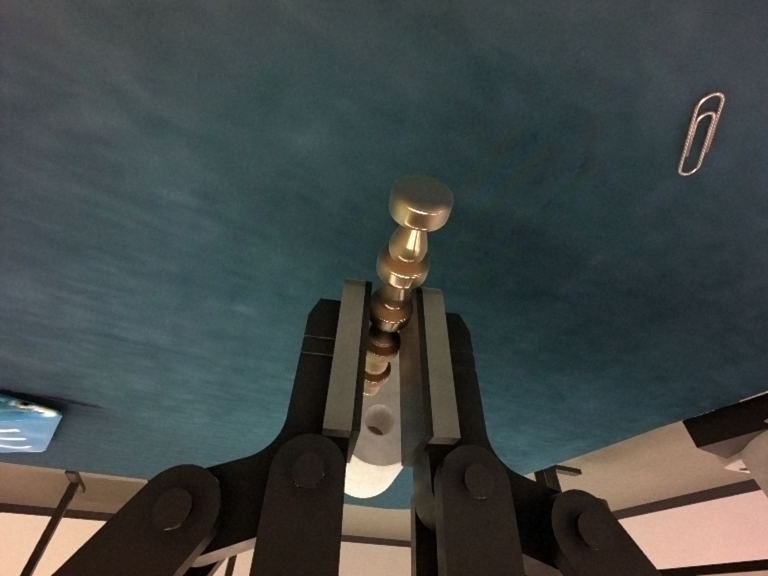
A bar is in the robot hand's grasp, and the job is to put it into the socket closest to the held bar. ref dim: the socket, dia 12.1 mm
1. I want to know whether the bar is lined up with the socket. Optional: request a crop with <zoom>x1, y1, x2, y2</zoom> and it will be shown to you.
<zoom>280, 300, 460, 480</zoom>
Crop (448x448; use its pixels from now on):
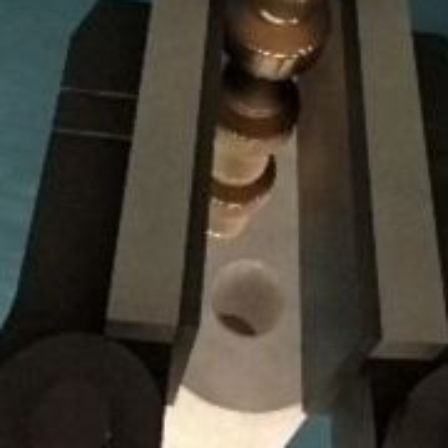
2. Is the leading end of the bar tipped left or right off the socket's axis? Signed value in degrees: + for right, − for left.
1
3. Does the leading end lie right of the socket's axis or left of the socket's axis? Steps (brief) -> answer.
Leading end at (217, 218), socket at (249, 297)
Gap along the axis ≈ 22.2 mm
Pushed straight in, it lands at (195, 285)
Its miss has a component of 54.1 px left
Scale that way ≈ 6.5 px/mm
Offset = 54.1 / 6.5 = 8.3 mm
Answer: left
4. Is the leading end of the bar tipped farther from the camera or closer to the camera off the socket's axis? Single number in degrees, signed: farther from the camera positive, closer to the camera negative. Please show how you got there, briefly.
Leading end at (217, 218)
30 mm back along its center line: (250, 104)
If it were straight, that would be at (259, 94)
The difference has a component of 12.1 px closer to the camera
At about 7.32 px/mm, that's 12.1 / 7.32 = 1.7 mm
Its rear end leans asin(1.7 / 30) = 3° that way, so its leading end points farther from the camera
Answer: 3
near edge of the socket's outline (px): (235, 333)
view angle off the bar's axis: 25°
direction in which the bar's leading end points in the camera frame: [-0.16, 0.63, 0.76]
